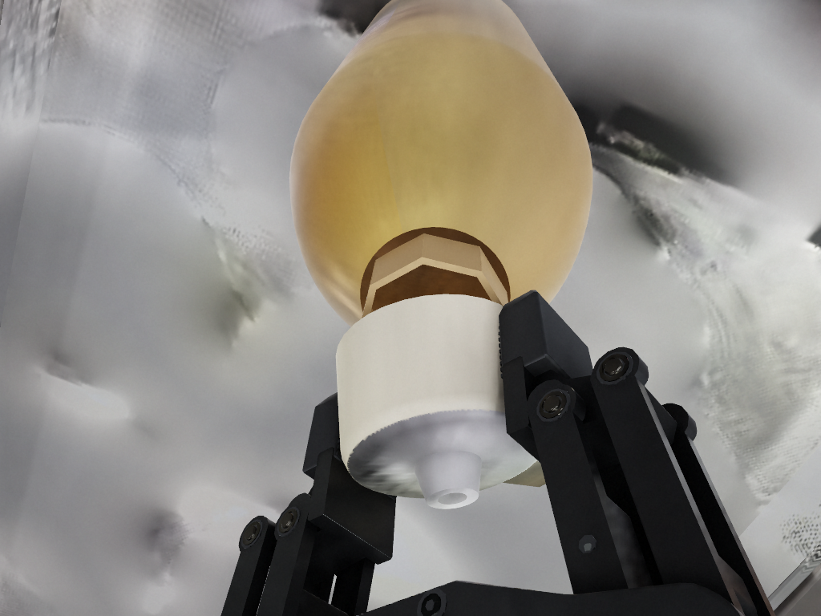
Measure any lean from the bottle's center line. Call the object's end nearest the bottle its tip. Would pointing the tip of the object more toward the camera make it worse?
Yes
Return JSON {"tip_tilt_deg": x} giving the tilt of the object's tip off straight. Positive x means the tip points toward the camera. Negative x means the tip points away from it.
{"tip_tilt_deg": 26}
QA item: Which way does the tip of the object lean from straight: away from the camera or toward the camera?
The tip leans 26° toward the camera.
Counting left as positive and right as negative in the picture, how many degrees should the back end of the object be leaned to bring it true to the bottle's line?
8°
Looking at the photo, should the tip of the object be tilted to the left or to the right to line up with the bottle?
To the right.
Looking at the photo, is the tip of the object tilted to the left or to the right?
To the left.
